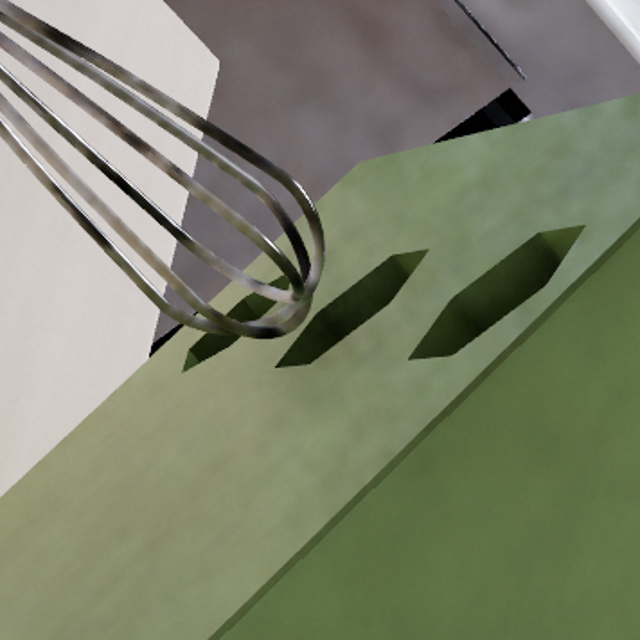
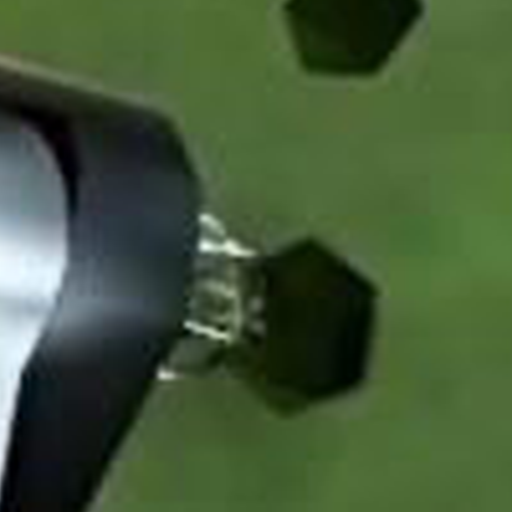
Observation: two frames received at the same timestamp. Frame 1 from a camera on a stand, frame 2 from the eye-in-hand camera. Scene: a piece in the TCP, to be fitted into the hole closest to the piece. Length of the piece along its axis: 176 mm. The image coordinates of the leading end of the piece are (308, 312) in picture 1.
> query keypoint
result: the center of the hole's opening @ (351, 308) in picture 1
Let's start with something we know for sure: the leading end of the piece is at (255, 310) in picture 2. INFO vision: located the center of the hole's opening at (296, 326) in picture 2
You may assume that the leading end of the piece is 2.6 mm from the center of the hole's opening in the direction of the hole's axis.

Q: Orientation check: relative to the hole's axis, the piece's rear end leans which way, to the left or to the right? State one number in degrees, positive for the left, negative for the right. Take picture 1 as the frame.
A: 10
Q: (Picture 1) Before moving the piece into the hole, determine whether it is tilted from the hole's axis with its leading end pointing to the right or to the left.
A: right
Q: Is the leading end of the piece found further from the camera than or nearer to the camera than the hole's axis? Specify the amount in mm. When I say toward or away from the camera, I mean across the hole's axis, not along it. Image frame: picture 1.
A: nearer, 0.4 mm
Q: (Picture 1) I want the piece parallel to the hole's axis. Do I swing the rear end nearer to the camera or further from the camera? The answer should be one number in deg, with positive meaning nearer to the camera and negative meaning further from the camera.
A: -7
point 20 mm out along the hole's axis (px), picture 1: (223, 153)
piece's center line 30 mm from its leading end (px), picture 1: (77, 118)
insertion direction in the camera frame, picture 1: [0.62, 0.73, 0.28]
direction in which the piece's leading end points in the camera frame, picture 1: [0.72, 0.58, 0.38]
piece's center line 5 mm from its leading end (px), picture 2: (221, 301)
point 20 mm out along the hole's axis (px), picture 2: (187, 279)
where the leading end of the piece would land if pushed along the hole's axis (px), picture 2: (269, 316)
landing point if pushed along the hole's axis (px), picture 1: (324, 332)
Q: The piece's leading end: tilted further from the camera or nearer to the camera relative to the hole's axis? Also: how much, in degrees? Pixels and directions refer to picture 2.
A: nearer, 10°
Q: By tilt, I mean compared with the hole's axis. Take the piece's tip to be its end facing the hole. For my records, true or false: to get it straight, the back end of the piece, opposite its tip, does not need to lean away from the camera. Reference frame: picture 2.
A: True
